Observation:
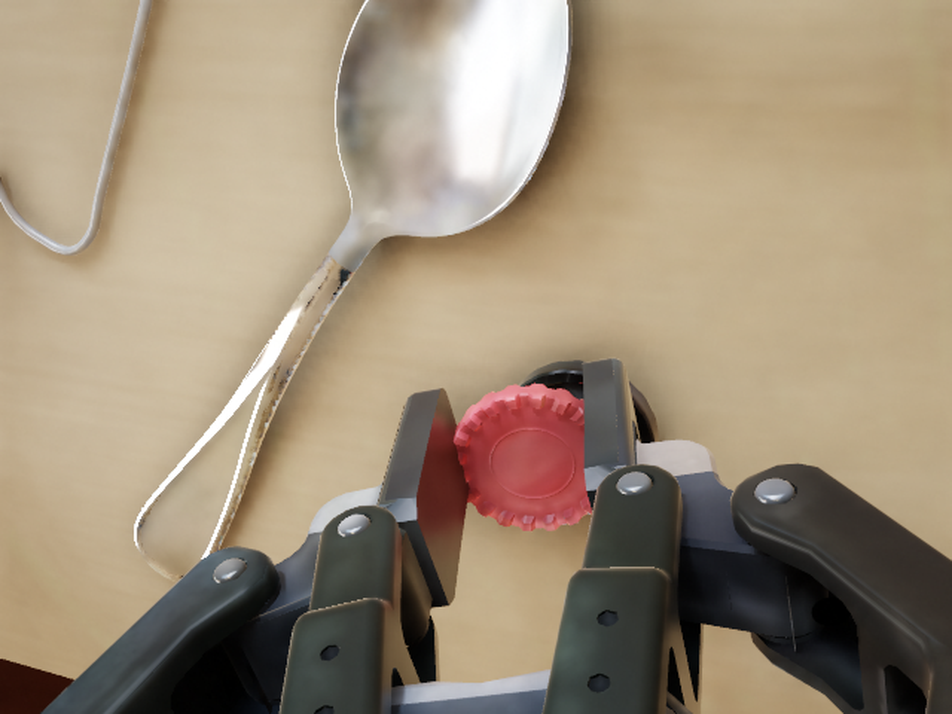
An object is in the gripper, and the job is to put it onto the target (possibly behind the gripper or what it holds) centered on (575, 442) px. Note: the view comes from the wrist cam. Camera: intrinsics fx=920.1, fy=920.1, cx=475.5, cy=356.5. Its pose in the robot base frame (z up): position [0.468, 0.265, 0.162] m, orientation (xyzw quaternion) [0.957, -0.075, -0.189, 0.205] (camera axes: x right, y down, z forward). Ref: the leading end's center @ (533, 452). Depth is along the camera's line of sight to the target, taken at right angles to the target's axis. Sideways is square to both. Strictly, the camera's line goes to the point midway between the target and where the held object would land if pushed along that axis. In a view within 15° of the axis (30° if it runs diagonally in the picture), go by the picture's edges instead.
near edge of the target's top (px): (607, 381)
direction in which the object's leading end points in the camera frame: [0.11, -0.48, 0.87]
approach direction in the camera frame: [0.33, -0.42, 0.84]
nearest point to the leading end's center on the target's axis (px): (565, 461)
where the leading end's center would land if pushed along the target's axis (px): (543, 433)
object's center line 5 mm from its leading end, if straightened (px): (526, 465)
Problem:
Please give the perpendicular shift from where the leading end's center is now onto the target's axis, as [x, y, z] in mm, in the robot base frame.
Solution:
[6.2, -2.4, 0.0]
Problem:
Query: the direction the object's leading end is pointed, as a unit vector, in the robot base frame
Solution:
[-0.21, 0.10, -0.97]
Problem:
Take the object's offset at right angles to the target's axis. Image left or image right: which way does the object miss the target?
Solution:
Image left
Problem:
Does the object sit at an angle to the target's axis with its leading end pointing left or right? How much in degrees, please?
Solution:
13° left
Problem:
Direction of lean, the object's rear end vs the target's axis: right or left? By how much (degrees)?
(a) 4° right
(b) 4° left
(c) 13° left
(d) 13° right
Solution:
d
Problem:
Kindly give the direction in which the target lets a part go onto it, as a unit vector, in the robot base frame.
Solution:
[0.00, 0.00, -1.00]
